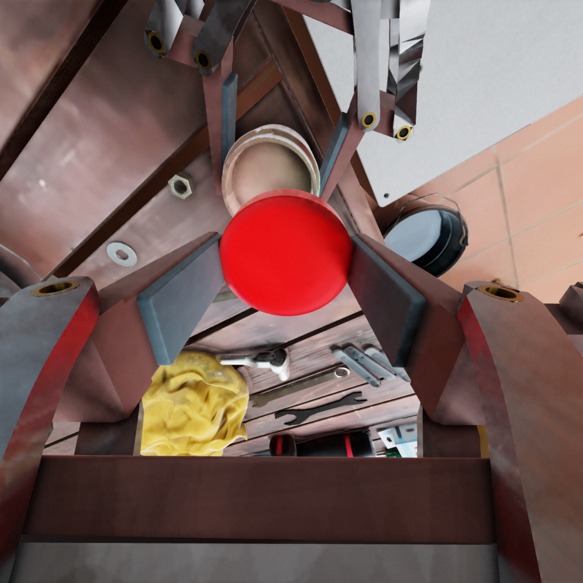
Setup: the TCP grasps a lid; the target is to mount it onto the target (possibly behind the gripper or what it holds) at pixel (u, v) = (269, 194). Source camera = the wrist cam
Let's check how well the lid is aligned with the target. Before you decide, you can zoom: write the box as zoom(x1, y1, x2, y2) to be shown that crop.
zoom(130, 40, 440, 350)
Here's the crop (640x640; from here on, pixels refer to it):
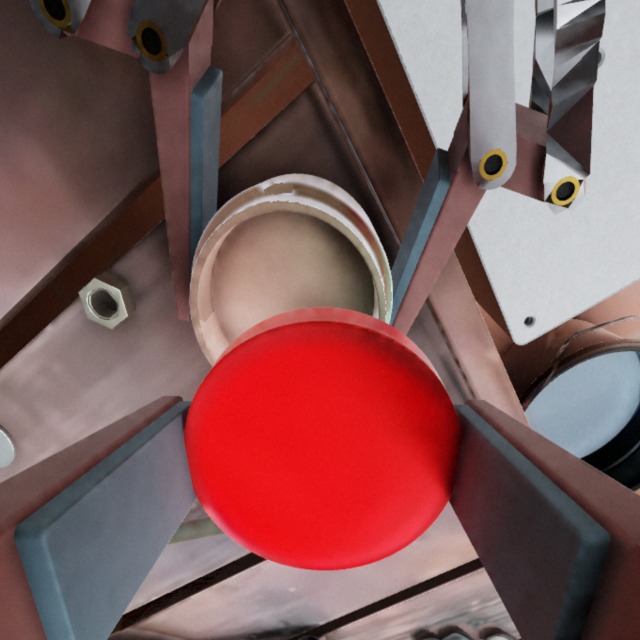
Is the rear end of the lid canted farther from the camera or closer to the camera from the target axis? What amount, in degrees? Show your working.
If it were straight, the lid would be seen about 29° from end-on
It's seen about 26° from end-on
Its rear end leans 29 - 26 = 3° closer to the camera, so its leading end points farther from the camera
Answer: closer, 3°
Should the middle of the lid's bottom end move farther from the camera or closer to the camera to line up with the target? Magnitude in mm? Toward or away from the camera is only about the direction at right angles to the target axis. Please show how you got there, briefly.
Leading end at (324,440), target at (288,318)
Gap along the axis ≈ 34.5 mm
Pushed straight on, it lands at (326,380)
Its miss has a component of 55.5 px farther from the camera
Scale that way ≈ 3.7 px/mm
Offset = 55.5 / 3.7 = 15.0 mm
Answer: closer, 15.0 mm
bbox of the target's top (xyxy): [189, 201, 386, 409]
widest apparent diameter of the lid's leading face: 252 px
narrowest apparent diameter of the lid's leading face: 232 px
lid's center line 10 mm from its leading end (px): (323,461)
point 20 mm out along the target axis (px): (281,343)
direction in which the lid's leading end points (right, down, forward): [0.01, -0.58, 0.82]
